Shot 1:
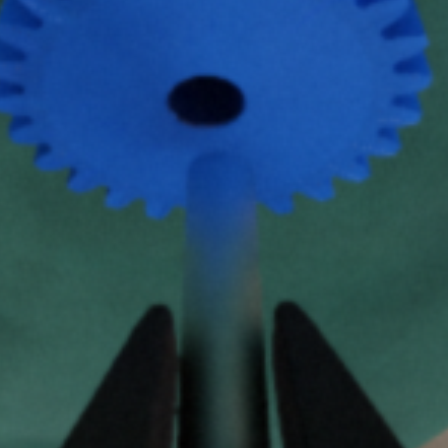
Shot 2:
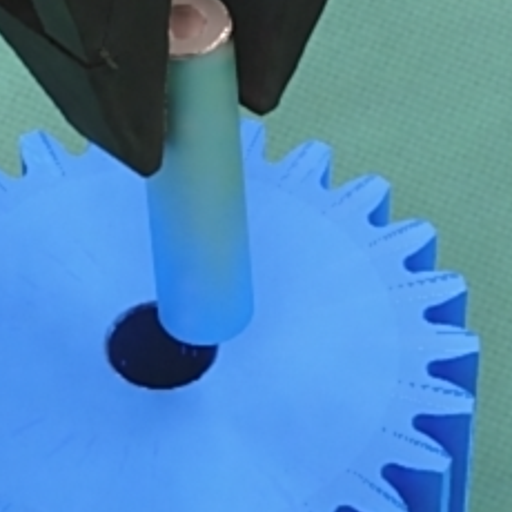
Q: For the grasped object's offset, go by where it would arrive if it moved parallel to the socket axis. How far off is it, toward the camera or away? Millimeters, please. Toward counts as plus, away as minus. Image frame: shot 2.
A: +4 mm
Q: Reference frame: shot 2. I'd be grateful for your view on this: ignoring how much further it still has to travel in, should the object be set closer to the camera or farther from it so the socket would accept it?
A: farther
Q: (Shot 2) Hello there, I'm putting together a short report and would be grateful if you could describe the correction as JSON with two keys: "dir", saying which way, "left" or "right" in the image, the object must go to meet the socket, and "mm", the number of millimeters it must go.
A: {"dir": "left", "mm": 6}
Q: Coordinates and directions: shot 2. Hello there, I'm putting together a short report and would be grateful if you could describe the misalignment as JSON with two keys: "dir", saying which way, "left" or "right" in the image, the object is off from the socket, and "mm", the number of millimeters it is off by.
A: {"dir": "right", "mm": 6}
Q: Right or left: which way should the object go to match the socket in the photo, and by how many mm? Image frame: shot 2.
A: Left, 6 mm
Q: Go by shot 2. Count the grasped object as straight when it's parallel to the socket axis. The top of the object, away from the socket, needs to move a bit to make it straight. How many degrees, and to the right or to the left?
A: 3° to the right
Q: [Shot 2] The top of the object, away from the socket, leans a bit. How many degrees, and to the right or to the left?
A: 3° to the left
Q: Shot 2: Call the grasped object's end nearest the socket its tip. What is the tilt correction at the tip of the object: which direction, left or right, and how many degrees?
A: Left, 3°
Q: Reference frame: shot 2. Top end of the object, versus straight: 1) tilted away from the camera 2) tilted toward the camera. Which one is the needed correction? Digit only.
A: 2
